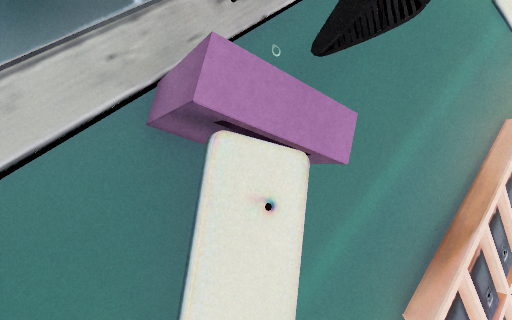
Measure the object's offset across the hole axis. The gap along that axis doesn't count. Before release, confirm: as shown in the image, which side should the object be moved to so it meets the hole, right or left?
Right
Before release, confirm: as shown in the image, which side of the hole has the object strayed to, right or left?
Left
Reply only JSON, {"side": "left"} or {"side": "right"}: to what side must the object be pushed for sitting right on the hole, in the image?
{"side": "right"}
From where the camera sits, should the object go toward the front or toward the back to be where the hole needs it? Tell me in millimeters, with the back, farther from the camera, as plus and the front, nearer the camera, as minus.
+7.6 mm
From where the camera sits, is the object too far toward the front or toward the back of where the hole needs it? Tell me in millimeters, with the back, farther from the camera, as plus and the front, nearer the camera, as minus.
-7.6 mm
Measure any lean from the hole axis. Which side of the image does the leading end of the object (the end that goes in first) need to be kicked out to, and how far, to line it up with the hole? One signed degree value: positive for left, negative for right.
-6°
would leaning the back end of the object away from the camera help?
yes
